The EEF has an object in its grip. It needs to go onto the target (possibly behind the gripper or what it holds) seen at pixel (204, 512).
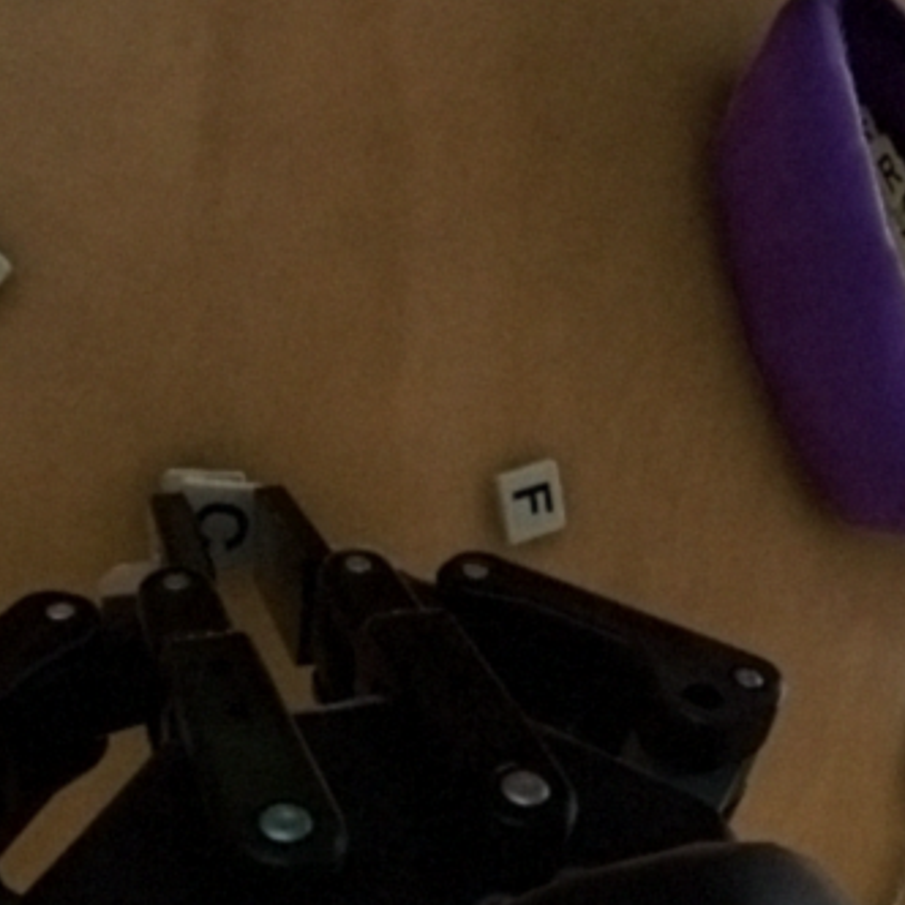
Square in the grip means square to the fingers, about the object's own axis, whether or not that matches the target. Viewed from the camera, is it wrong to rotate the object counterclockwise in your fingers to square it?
No
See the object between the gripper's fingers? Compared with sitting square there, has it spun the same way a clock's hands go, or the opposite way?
It has spun the same way as a clock's hands, by 11°.
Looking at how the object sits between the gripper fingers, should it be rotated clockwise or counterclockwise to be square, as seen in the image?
Counterclockwise
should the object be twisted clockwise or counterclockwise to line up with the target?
counterclockwise
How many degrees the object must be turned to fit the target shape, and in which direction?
5° counterclockwise
